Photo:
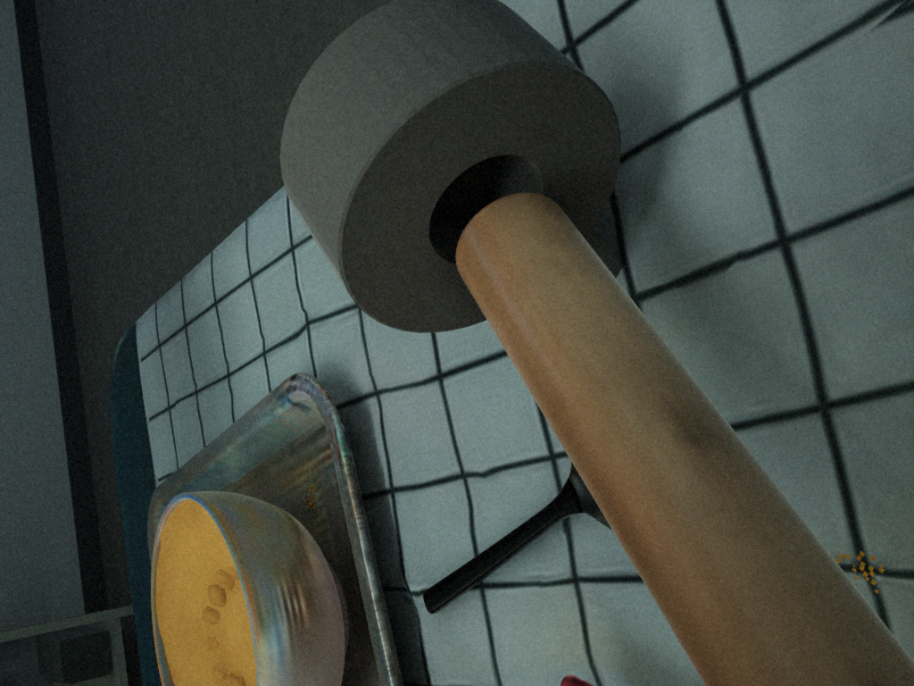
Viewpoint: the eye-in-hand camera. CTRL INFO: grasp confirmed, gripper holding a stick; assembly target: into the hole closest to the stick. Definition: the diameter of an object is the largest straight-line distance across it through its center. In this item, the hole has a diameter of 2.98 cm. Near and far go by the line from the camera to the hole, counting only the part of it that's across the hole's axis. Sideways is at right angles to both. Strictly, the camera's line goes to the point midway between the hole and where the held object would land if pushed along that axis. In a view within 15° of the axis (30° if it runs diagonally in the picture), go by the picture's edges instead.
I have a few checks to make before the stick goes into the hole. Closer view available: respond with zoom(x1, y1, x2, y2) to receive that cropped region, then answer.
zoom(330, 70, 880, 620)
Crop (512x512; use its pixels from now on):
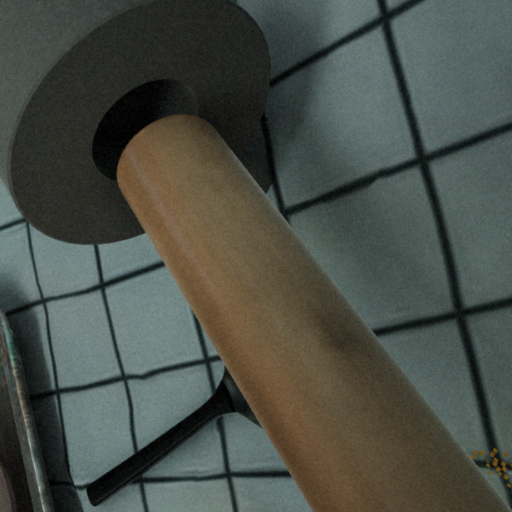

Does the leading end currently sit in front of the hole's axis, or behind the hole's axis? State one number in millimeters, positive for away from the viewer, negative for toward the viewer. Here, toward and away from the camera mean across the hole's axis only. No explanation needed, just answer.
4.2

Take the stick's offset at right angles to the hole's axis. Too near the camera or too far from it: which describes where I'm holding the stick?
Too far from it.

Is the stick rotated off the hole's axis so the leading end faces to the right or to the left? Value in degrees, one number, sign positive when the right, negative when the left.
4.2

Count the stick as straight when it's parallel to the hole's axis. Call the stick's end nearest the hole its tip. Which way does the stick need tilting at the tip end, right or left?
Left

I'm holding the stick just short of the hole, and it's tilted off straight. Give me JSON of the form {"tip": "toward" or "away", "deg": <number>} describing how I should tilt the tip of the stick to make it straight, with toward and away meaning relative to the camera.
{"tip": "toward", "deg": 6.3}
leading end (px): [166, 159]
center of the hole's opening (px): [146, 132]
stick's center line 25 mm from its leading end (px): [210, 223]
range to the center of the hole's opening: 21.6 cm
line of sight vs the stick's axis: 44.3°
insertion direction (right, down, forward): [-0.47, -0.65, 0.60]
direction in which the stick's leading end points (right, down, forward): [-0.36, -0.65, 0.67]
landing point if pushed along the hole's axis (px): [152, 142]
